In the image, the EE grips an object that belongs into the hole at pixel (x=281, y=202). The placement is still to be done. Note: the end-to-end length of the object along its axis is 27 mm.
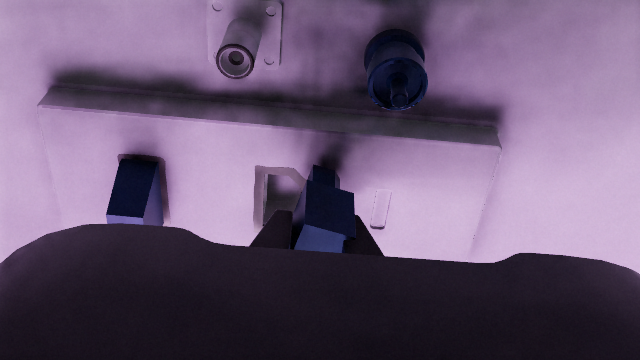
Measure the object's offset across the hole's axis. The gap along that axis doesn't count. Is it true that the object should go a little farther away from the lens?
Yes

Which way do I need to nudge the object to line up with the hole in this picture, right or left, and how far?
Left, 9.4 mm
